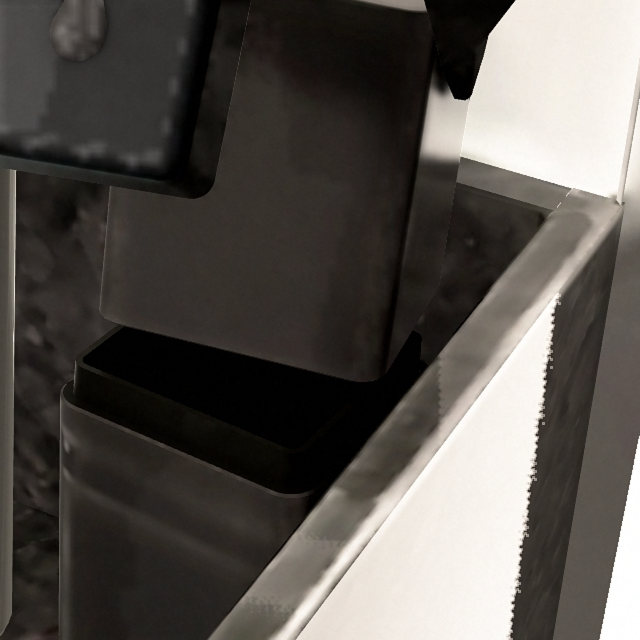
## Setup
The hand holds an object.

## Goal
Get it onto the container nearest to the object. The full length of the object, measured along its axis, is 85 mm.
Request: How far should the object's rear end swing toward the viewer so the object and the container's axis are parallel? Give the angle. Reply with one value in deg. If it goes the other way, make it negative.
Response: 7

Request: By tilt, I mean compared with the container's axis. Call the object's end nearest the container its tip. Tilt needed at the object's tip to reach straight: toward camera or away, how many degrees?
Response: Away, 7°

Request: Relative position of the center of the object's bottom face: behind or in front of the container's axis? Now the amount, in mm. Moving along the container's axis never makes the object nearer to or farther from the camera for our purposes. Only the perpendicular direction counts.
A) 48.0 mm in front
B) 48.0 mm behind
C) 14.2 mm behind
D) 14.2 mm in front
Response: C

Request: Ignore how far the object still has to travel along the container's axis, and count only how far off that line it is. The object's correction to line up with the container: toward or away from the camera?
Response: Toward

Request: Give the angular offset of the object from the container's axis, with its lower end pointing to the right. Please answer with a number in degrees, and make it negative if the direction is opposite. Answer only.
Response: -3

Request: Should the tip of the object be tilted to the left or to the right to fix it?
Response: The tip should be tilted to the right.

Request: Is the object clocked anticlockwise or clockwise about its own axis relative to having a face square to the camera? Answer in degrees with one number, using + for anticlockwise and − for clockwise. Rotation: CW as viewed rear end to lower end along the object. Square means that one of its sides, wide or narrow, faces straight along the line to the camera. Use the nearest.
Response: -14

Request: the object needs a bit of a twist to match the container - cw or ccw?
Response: cw

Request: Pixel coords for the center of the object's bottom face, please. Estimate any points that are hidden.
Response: [275, 298]

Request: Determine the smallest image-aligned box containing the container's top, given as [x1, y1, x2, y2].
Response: [67, 253, 428, 458]

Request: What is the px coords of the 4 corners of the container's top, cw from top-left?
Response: [67, 362], [215, 253], [428, 335], [293, 458]

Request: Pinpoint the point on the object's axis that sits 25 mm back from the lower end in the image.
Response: [287, 200]

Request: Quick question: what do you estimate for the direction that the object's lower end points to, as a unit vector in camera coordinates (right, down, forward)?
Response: [-0.12, 0.90, 0.43]

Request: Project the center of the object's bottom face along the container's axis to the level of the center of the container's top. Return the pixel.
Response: [273, 317]
